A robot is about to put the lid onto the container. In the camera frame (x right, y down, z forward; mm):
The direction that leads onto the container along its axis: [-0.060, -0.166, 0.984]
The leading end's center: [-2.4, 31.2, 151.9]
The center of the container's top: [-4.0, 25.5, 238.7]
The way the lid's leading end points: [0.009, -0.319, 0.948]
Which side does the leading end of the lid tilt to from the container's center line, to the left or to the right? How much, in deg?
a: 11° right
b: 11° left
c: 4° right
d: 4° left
c

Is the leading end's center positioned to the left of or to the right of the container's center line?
Left

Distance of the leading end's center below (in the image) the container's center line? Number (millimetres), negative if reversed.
-8.9

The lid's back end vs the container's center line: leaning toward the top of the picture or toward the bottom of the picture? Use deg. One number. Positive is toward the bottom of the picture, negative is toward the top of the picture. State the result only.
9
